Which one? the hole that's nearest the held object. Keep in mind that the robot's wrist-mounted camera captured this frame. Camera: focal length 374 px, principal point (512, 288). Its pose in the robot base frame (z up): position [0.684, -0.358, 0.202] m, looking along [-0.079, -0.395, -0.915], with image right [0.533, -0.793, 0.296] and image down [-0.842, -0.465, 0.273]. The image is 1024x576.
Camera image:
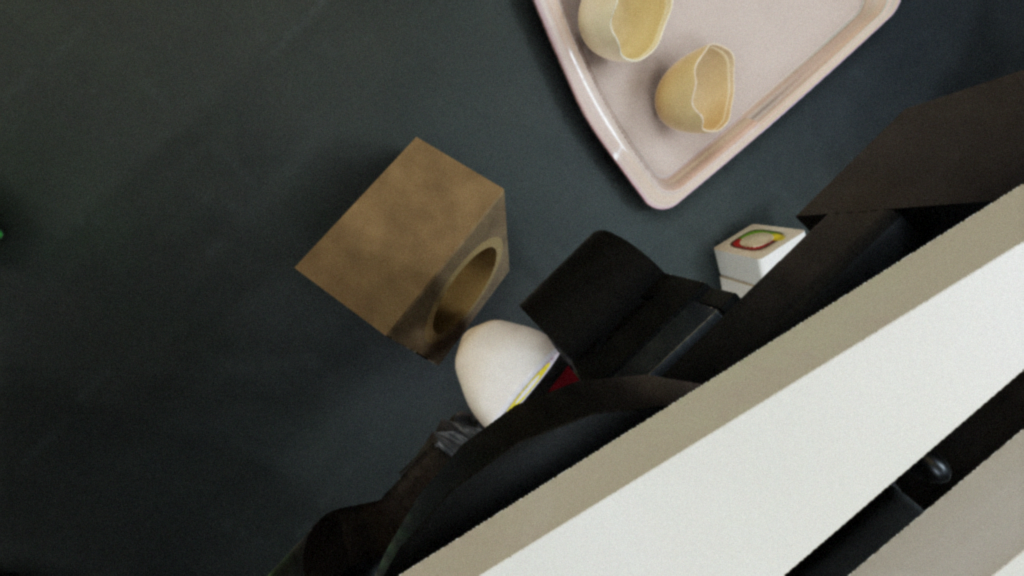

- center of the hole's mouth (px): (466, 291)
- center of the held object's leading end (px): (465, 333)
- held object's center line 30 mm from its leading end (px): (524, 386)
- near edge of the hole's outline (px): (454, 279)
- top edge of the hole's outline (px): (495, 250)
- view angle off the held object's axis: 73°
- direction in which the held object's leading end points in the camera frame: [-0.74, -0.61, 0.28]
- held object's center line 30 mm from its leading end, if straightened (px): (530, 379)
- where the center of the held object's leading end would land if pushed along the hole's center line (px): (446, 319)
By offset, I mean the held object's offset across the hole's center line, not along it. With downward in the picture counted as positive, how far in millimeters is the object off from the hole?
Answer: +13.5 mm
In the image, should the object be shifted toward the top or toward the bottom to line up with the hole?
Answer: Toward the top
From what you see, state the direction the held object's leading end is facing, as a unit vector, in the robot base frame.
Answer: [0.09, 0.76, -0.65]
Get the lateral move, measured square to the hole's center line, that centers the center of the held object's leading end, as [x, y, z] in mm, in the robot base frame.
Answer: [13.1, -1.8, -2.6]
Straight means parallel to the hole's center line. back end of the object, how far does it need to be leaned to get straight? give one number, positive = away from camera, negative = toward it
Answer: +5°
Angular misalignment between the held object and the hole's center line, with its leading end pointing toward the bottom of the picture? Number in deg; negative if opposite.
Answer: -6
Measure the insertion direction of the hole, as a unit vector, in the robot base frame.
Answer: [0.00, 0.82, -0.57]
